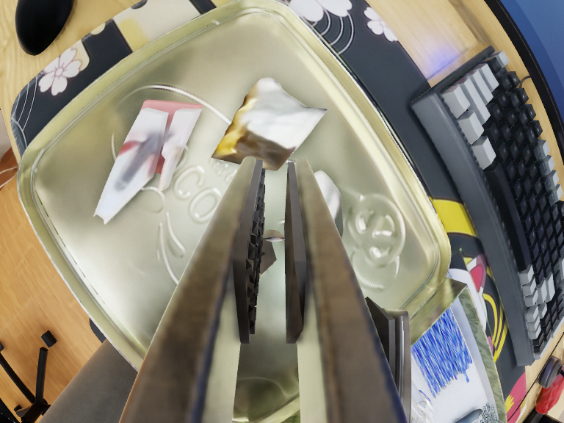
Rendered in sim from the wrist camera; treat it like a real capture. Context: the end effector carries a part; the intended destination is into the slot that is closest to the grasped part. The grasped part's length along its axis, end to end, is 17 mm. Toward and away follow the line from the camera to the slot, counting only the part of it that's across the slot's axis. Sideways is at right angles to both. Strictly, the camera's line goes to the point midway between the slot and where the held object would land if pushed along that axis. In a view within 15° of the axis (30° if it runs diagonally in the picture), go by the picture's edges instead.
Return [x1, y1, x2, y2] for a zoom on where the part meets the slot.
[200, 160, 300, 260]
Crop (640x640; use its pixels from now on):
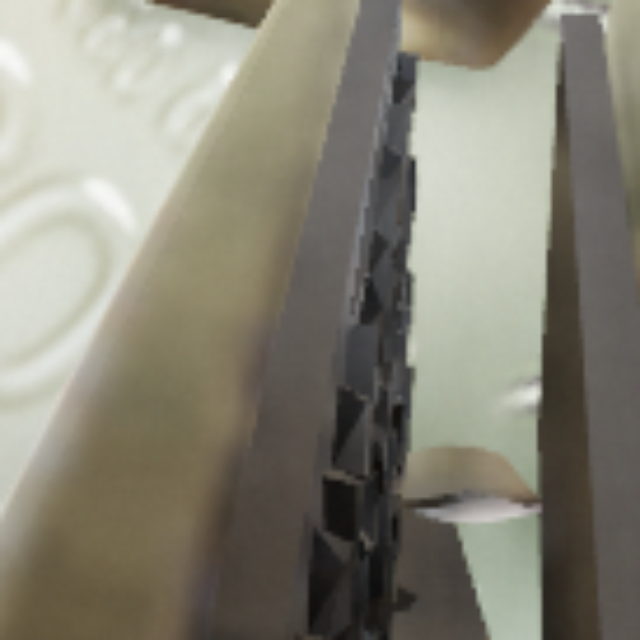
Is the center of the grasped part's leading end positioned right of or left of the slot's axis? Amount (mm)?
right, 0.2 mm
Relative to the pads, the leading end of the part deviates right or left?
left
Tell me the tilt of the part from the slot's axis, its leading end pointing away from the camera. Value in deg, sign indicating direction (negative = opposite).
+28
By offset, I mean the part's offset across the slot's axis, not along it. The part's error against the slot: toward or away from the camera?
Away
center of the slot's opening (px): [358, 598]
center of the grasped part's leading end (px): [440, 461]
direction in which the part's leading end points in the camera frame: [-0.16, -0.07, 0.98]
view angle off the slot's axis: 19°
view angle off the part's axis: 11°
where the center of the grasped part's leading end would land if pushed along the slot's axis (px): [389, 550]
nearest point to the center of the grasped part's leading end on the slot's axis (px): [404, 515]
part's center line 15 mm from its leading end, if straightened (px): [501, 354]
